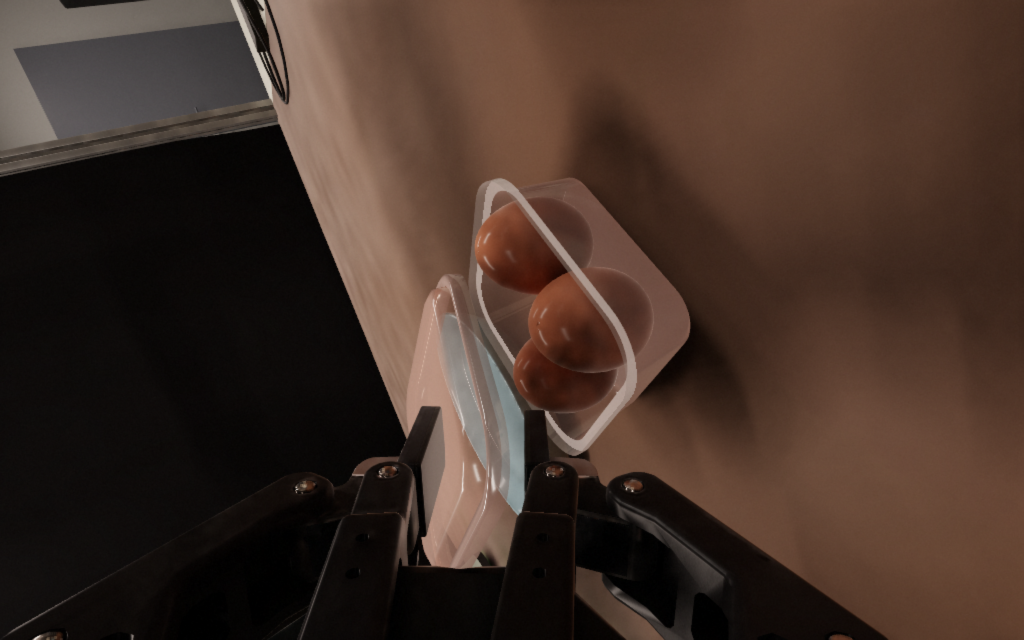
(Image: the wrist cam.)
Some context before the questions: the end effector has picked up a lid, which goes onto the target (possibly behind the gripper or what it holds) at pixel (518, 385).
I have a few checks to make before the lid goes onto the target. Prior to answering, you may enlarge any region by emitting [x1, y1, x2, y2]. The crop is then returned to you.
[240, 190, 690, 640]
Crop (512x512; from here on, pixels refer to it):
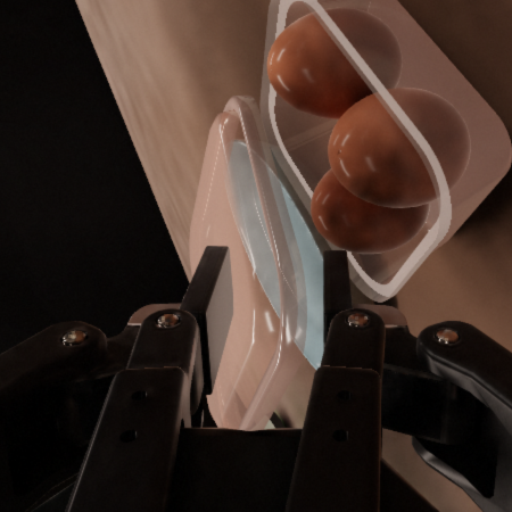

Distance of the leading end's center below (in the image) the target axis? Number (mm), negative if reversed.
2.6

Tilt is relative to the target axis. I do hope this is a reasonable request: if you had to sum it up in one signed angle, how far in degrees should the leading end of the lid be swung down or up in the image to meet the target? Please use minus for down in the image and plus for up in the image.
+22°

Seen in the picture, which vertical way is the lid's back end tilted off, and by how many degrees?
Up, 22°

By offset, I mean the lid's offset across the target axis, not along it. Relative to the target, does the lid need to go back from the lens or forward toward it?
Forward toward the lens, 4.3 mm.

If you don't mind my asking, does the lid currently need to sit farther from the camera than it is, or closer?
closer

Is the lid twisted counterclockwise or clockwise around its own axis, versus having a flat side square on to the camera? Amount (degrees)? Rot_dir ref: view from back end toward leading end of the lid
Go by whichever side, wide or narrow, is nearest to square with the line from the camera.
33 degrees counterclockwise

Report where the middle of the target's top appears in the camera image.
[317, 222]

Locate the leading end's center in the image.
[245, 265]

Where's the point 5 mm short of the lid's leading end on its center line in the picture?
[232, 266]

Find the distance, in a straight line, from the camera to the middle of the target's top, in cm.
21.0 cm

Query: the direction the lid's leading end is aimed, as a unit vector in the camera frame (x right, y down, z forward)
[0.93, 0.02, 0.36]

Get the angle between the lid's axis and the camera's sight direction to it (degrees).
75

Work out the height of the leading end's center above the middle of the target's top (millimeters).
30.6

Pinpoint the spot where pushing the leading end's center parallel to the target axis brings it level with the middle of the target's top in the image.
[316, 230]
